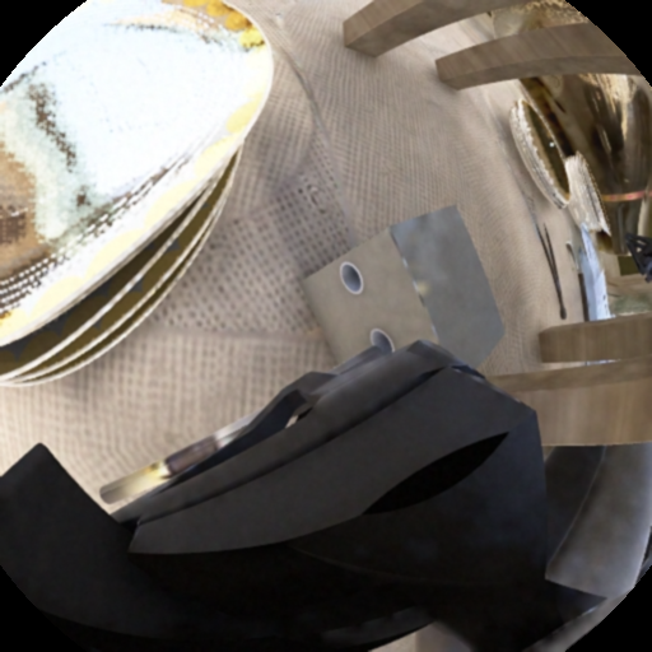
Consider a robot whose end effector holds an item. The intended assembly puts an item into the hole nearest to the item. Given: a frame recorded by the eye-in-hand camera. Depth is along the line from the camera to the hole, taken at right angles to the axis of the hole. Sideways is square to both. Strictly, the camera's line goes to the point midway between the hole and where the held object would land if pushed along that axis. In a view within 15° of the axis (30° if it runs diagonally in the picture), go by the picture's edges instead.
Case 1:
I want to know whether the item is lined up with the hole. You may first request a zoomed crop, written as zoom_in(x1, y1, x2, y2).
zoom_in(290, 290, 420, 420)
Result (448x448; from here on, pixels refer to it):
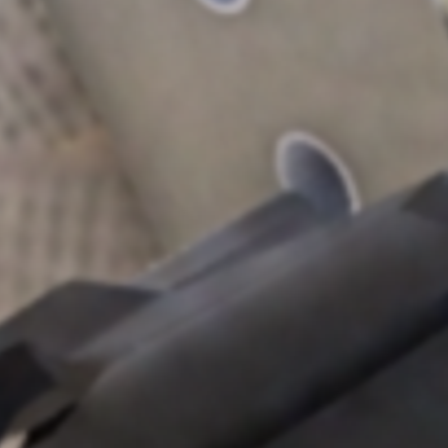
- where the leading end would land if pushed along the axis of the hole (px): [330, 203]
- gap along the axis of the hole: 3.0 mm
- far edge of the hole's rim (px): [295, 199]
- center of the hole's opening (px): [315, 184]
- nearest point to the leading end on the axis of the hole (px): [297, 196]

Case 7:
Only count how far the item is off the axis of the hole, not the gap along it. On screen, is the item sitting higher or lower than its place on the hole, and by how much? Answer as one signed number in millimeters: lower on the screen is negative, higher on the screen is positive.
-2.9 mm

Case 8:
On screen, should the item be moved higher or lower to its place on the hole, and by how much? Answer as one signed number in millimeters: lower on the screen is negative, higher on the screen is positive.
+2.9 mm
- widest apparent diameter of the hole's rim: 97 px
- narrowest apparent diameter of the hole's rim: 52 px
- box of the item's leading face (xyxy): [290, 183, 335, 248]

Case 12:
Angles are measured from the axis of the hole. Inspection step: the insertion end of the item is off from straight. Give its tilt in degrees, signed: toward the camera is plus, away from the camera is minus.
10°

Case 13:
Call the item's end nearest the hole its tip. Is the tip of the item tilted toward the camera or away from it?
toward
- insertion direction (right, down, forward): [0.79, -0.45, 0.42]
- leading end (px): [312, 216]
